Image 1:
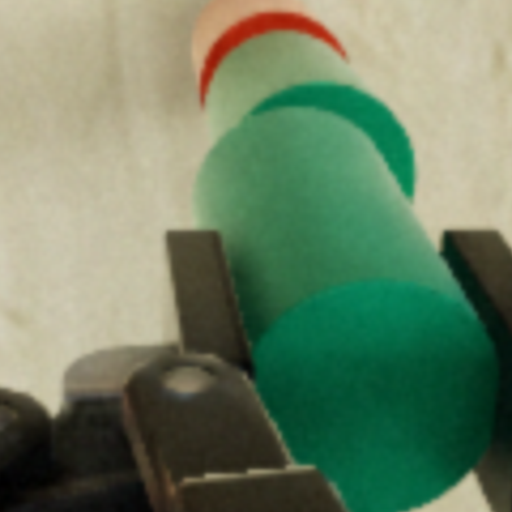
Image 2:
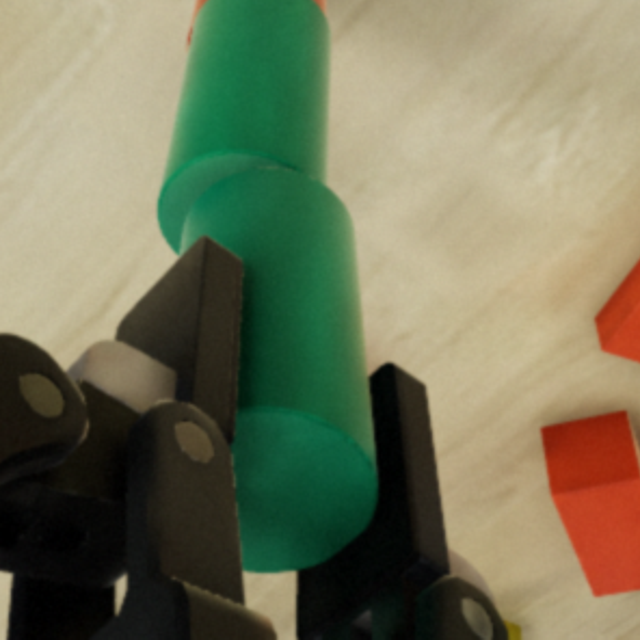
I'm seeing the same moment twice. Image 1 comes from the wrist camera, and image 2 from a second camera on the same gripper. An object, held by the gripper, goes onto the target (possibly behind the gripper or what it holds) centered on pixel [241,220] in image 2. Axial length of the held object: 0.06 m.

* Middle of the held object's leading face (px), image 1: [290, 200]
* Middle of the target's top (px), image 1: [319, 179]
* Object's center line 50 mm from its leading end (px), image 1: [353, 364]
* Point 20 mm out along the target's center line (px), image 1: [336, 213]
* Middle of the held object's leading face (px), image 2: [268, 240]
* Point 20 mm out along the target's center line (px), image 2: [232, 300]
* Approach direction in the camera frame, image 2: [0.09, -0.63, 0.77]
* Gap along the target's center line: 0.39 cm
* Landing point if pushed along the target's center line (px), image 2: [270, 225]
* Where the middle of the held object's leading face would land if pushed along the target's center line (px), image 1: [287, 194]
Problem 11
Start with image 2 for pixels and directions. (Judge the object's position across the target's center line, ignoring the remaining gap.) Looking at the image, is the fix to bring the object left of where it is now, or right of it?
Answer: The fix is to bring it left.
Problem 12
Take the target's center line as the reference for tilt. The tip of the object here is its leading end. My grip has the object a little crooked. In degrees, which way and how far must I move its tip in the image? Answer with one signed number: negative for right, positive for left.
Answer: -2°
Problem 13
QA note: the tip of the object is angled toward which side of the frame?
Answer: Left
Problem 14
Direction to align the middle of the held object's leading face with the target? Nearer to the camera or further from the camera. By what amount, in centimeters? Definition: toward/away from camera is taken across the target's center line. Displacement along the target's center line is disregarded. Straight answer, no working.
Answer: Nearer, 0.07 cm
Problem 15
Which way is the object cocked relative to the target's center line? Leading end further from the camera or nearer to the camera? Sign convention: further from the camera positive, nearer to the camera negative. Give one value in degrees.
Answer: 8
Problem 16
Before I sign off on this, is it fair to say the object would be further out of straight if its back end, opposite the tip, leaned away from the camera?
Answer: No
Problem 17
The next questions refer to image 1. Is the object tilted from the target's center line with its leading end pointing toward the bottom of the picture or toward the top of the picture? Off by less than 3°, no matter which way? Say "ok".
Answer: Up
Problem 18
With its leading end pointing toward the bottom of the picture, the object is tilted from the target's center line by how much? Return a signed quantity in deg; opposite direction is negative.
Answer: -7
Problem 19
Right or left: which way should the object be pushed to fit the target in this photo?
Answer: It should be pushed to the right.
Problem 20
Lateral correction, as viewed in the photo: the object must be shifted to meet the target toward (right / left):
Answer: Right
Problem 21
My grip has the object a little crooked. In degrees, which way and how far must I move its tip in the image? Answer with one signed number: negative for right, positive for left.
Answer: -3°
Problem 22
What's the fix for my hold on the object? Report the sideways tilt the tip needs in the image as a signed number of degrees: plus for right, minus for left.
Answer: 3°
